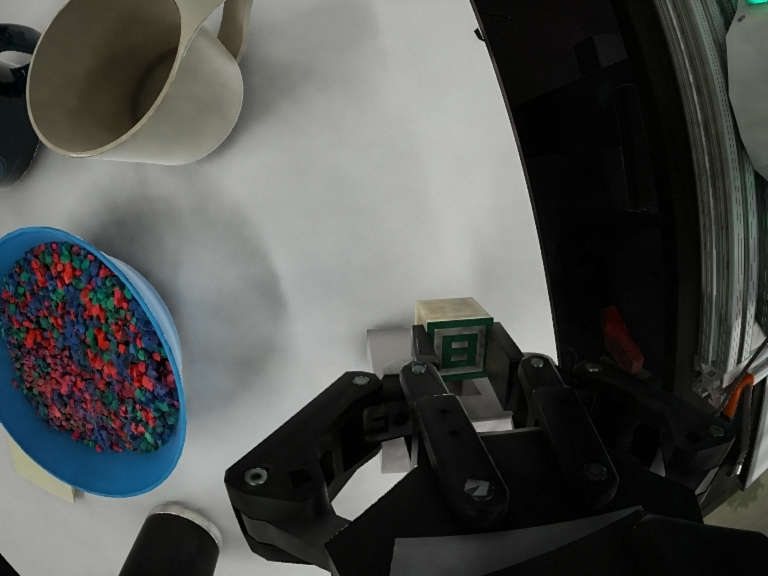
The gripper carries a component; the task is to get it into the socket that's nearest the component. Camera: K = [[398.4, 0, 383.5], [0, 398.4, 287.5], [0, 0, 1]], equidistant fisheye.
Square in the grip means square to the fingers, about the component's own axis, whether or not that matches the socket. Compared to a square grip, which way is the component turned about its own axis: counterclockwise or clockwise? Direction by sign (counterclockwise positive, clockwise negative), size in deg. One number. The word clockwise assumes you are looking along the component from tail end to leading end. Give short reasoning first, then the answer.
Across its leading end, its midline runs from [419, 368] to [478, 362]
Square in the fingers, that would run from [419, 366] to [479, 364]
So it's rolled about 6° counterclockwise
So: 6
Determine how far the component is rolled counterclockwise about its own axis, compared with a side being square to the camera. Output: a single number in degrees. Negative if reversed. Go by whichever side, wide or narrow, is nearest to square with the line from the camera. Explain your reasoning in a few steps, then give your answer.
Across its leading end, its midline runs from [419, 368] to [478, 362]
Square to the camera, that would run from [419, 364] to [480, 366]
So it's rolled about 16° counterclockwise
So: 16
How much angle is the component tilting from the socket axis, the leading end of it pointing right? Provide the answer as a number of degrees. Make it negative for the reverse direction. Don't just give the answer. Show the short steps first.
Leading end at [449, 365]
20 mm back along its center line: [451, 325]
If it were straight, that would be at [452, 324]
The difference has a component of 0.8 px left
At about 2.26 px/mm, that's 0.8 / 2.26 = 0.4 mm
Its tail end leans asin(0.4 / 20) = 1° that way, so its leading end points right
So: 1
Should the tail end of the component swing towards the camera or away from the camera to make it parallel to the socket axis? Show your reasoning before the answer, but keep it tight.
If it were straight, the component would be seen about 65° from end-on
It's seen about 61° from end-on
Its tail end leans 65 - 61 = 4° towards the camera, so its leading end points away from the camera
So: away
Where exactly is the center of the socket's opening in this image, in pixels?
[442, 381]
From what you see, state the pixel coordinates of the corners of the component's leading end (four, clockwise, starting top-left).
[414, 354], [469, 349], [488, 377], [426, 384]
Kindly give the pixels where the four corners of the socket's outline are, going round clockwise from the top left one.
[406, 369], [463, 366], [481, 394], [416, 399]
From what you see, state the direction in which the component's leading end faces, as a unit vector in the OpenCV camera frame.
[0.02, 0.95, 0.30]
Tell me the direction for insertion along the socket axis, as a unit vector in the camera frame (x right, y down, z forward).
[-0.01, 0.97, 0.24]
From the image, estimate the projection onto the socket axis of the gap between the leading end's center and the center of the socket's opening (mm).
8.5 mm
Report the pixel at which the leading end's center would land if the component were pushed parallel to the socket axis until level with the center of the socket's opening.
[448, 381]
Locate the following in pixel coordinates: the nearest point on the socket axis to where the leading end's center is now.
[443, 365]
